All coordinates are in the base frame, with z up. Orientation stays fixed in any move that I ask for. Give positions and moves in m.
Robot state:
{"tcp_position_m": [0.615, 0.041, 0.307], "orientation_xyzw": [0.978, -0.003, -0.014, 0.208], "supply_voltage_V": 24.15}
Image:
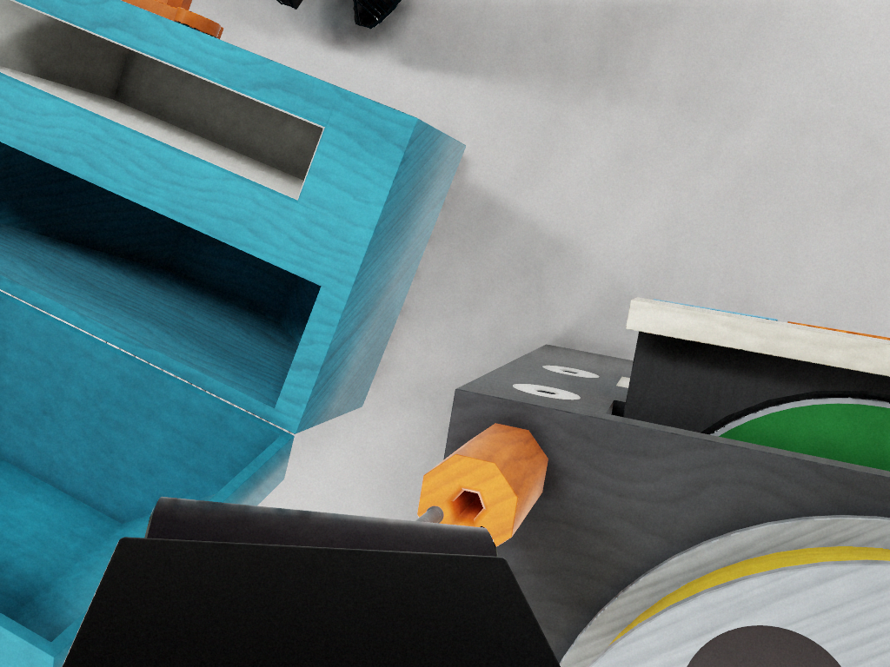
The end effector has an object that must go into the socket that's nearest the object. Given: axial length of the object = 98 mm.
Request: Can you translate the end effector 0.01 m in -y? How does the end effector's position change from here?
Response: [0.000, -0.010, 0.000]
